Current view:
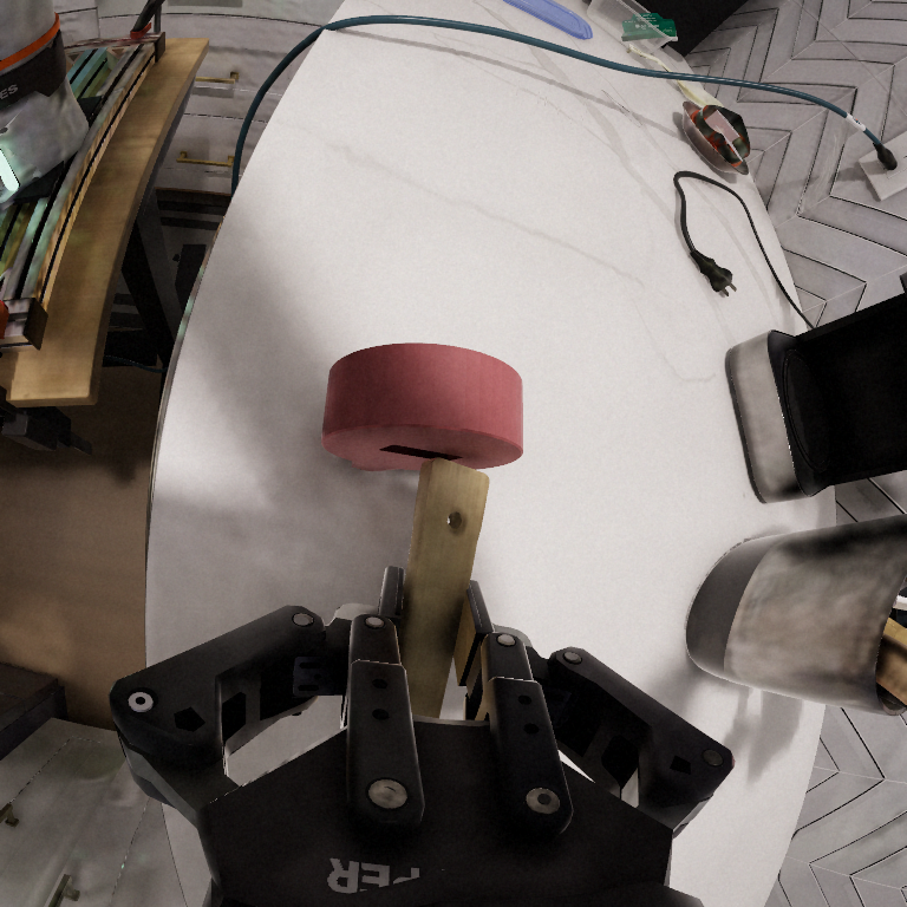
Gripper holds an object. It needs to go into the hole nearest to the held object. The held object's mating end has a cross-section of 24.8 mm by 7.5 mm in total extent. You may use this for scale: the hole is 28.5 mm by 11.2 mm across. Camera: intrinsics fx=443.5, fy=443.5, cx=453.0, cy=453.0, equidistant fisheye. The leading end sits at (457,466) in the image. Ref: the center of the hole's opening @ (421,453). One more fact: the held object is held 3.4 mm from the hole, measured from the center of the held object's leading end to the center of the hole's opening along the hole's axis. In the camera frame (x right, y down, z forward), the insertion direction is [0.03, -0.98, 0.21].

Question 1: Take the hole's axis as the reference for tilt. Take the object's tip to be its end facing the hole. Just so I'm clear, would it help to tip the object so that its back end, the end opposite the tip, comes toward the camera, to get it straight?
No
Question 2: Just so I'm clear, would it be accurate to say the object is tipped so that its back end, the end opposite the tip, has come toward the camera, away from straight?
Yes
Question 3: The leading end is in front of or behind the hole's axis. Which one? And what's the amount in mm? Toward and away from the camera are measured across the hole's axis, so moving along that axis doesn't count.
2.0 mm behind
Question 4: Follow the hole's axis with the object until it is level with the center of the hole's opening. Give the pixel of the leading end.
(457,456)
